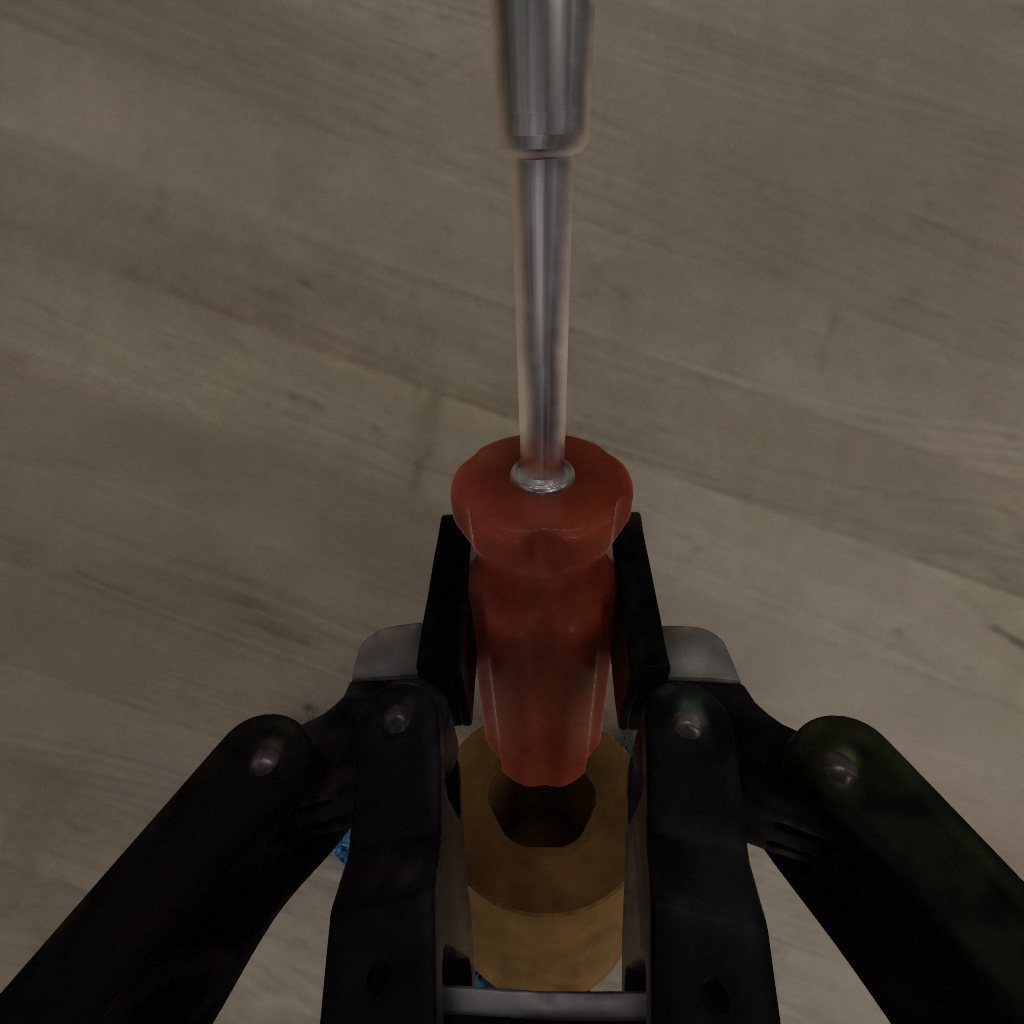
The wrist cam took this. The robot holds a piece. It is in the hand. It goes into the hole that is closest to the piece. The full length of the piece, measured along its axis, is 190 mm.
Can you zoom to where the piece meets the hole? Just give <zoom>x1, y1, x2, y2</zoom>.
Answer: <zoom>280, 260, 900, 880</zoom>
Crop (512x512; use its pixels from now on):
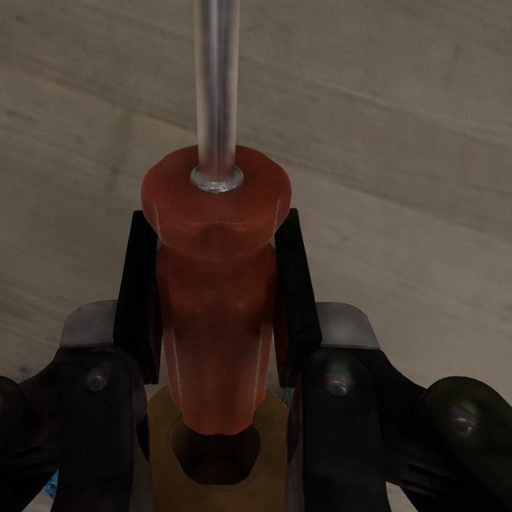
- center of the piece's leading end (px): (217, 394)
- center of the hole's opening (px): (216, 440)
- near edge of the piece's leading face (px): (216, 437)
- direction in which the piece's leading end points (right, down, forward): [0.04, 0.77, 0.63]
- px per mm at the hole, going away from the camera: 2.7
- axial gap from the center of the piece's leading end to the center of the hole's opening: 23.6 mm
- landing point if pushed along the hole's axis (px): (216, 440)
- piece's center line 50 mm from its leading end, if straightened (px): (219, 266)

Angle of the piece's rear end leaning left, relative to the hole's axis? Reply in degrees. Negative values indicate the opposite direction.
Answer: 1

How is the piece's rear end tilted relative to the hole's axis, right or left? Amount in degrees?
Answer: left, 1°

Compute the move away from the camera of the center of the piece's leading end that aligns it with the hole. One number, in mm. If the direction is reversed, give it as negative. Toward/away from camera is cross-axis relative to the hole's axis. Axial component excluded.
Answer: -0.2

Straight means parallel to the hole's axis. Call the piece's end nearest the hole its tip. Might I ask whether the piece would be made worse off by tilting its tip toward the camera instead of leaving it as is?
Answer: No

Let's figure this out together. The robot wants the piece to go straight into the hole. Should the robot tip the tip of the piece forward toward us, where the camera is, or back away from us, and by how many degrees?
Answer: Forward toward us, 12 degrees.
